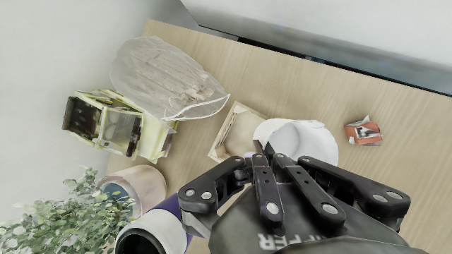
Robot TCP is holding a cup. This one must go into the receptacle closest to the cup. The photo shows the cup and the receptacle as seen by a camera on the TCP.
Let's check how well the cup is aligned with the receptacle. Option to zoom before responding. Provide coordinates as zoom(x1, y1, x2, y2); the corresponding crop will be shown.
zoom(150, 24, 380, 254)
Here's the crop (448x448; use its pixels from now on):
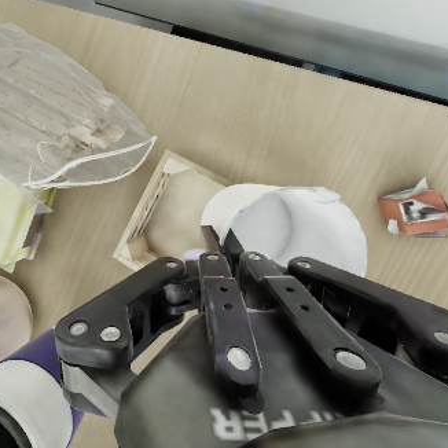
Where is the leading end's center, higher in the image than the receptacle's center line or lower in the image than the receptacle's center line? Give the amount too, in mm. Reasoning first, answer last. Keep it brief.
Leading end at (242, 225), receptacle at (218, 250)
Gap along the axis ≈ 10.9 mm
Pushed straight in, it lands at (241, 223)
Its miss has a component of 27.8 px toward the top of the picture
Scale that way ≈ 1.2 px/mm
Offset = 27.8 / 1.2 = 23.2 mm
=> 23.2 mm higher
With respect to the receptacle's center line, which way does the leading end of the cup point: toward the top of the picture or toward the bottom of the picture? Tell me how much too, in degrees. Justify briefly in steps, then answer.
Leading end at (242, 225)
50 mm back along its center line: (266, 242)
If it were straight, that would be at (248, 235)
The difference has a component of 6.1 px toward the bottom of the picture
At about 1.63 px/mm, that's 6.1 / 1.63 = 3.7 mm
Its rear end leans asin(3.7 / 50) = 4° that way, so its leading end points toward the top of the picture
=> 4° up
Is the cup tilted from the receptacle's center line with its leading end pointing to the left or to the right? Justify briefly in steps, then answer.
Leading end at (242, 225)
50 mm back along its center line: (266, 242)
If it were straight, that would be at (248, 235)
The difference has a component of 19.1 px to the right
At about 1.75 px/mm, that's 19.1 / 1.75 = 10.9 mm
Its rear end leans asin(10.9 / 50) = 13° that way, so its leading end points to the left
=> Left
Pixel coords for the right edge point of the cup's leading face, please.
(284, 224)
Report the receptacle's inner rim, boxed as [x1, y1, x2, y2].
[118, 156, 339, 349]
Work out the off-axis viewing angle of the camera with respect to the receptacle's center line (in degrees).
13
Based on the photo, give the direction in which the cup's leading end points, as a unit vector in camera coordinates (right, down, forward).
[0.04, -0.13, 0.99]
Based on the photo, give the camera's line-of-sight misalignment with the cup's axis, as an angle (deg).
20
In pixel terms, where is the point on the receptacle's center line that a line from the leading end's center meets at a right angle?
(217, 253)
